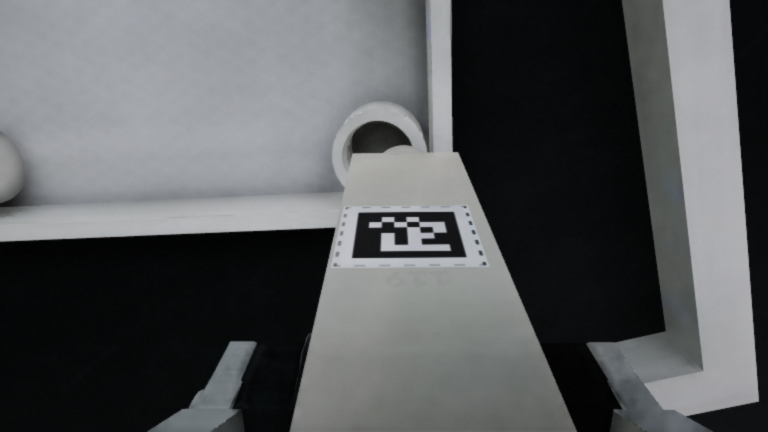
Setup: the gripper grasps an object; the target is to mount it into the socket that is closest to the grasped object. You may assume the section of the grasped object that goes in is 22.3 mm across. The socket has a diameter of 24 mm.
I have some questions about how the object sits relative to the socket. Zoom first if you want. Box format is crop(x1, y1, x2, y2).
crop(310, 70, 560, 320)
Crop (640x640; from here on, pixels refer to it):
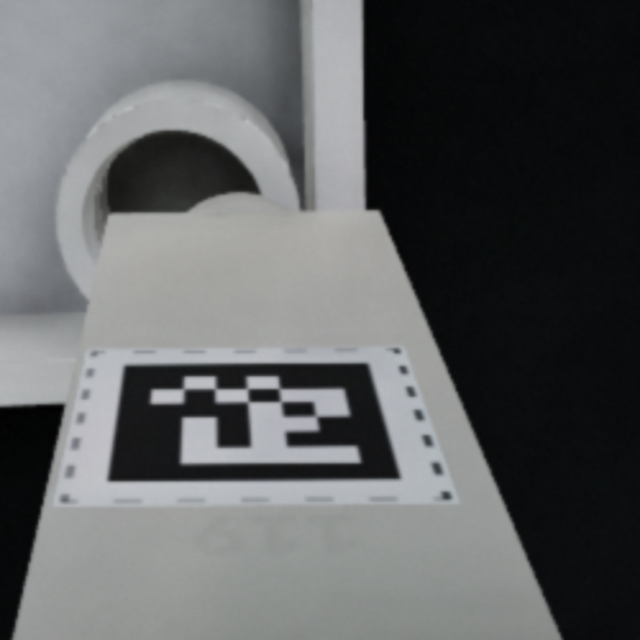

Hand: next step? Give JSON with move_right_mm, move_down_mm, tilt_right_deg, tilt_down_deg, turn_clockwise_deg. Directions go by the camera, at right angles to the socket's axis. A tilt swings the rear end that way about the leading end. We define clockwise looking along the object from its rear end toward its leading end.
{"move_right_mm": -8.6, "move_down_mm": -5.1, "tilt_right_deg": -1, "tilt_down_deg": -6, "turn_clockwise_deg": 0}
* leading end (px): (238, 263)
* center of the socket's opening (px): (174, 222)
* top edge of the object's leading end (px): (239, 190)
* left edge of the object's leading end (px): (162, 263)
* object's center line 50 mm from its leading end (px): (250, 431)
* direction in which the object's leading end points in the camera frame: [0.01, -0.40, 0.91]

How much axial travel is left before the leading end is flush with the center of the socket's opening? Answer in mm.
Can't tell exactly from nearly end-on: probably 0 to 13 mm. A side view would help.
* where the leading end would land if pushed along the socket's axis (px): (238, 260)
